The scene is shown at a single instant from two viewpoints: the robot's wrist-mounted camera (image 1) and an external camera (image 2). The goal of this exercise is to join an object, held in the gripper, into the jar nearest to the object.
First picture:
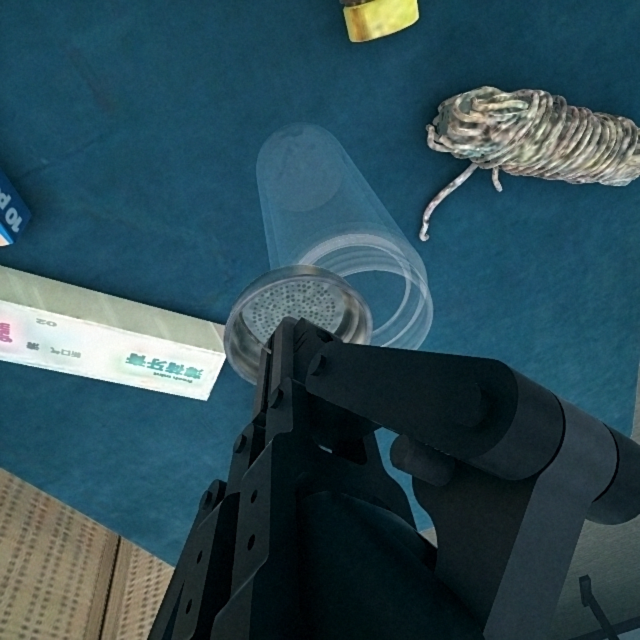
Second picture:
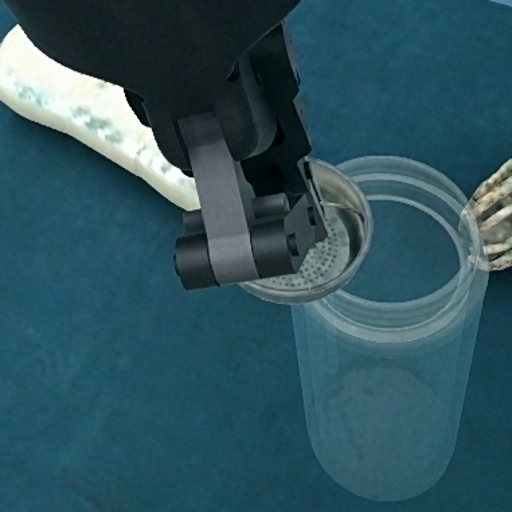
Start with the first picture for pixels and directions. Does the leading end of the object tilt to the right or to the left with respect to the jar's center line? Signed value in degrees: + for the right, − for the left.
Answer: -1

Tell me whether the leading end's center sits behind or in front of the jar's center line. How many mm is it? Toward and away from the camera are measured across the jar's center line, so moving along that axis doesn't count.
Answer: 19.8 mm in front

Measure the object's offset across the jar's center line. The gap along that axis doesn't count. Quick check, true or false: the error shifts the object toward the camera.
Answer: True

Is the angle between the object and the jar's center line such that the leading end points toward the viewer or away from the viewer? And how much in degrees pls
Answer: 1 deg toward

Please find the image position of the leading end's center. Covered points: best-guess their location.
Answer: [294, 313]

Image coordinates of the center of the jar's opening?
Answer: [364, 328]

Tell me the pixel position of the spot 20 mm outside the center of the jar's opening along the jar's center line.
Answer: [377, 362]

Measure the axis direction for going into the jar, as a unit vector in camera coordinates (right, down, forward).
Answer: [-0.17, -0.60, 0.78]

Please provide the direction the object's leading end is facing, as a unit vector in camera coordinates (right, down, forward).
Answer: [-0.18, -0.61, 0.77]

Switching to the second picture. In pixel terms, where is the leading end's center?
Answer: [290, 244]

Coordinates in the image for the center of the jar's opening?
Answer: [384, 227]

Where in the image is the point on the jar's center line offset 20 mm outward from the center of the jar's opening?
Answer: [385, 195]

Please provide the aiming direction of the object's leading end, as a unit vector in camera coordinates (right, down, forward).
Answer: [0.20, 0.62, 0.76]

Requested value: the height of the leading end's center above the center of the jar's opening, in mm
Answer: 3.2

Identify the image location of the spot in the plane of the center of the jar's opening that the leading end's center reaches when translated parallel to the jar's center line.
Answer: [291, 249]

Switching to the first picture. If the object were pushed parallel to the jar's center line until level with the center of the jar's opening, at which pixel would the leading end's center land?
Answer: [293, 308]

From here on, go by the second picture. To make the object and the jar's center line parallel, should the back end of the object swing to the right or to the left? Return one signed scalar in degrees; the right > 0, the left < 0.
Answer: -1
